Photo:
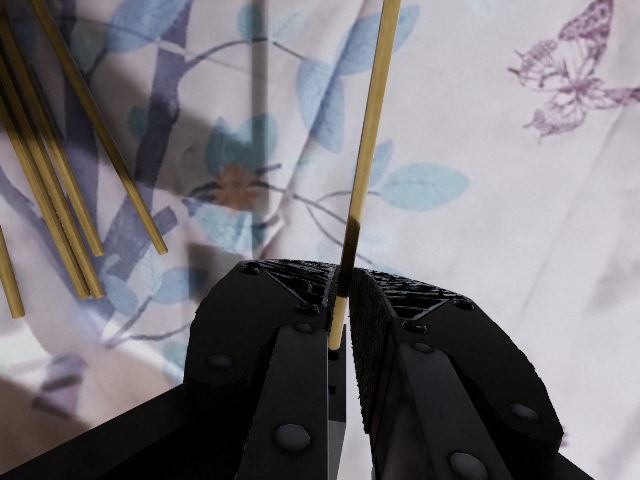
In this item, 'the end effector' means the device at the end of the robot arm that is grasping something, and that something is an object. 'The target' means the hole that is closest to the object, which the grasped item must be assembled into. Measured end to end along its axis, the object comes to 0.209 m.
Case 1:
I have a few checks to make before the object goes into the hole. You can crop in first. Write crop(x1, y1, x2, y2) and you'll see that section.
crop(290, 290, 390, 390)
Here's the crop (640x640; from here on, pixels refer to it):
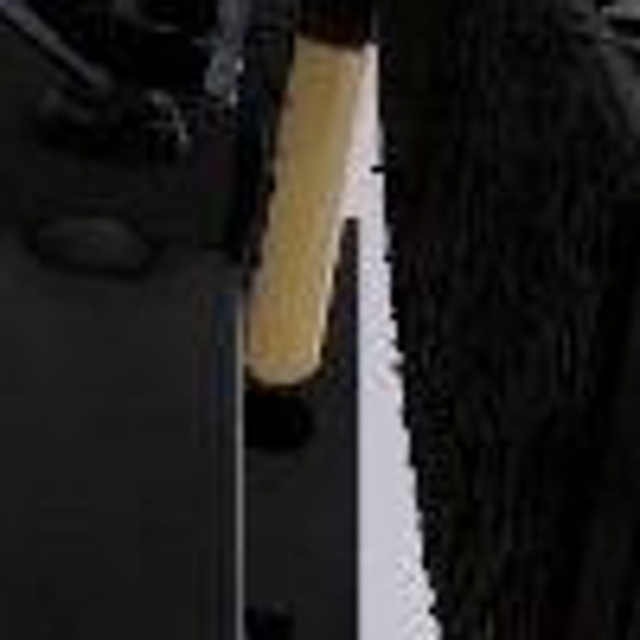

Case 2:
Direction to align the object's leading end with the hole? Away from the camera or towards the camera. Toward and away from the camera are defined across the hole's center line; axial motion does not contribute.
towards

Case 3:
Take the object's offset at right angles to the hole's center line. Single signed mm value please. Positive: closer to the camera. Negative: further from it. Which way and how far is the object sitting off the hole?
-3.3
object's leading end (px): [274, 368]
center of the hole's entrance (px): [266, 420]
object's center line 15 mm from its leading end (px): [311, 153]
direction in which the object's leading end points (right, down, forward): [-0.15, 0.97, 0.21]
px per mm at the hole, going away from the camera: 9.7
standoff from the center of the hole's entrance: 1.6 mm
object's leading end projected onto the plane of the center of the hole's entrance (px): [271, 388]
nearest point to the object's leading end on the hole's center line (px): [269, 398]
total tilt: 6°
